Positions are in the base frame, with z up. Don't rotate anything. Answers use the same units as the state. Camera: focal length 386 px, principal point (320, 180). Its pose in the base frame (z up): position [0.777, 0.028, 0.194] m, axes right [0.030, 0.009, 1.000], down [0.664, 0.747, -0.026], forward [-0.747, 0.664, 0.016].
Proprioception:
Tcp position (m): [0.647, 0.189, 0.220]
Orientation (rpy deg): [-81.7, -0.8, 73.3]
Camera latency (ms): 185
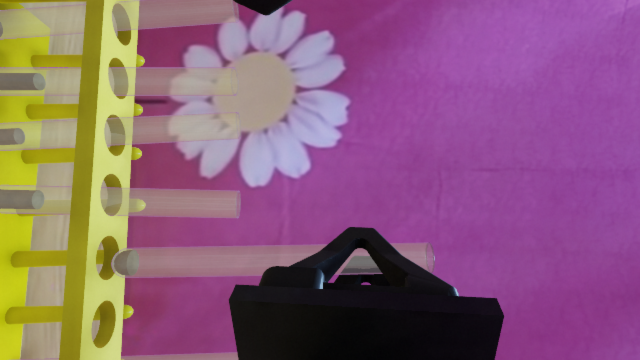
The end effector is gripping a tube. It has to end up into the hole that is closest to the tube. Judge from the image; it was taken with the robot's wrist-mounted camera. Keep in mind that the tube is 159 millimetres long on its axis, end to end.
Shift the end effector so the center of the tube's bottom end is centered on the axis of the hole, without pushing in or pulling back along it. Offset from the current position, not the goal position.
[-0.003, 0.000, 0.000]
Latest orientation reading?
[-81.7, -0.8, 73.3]
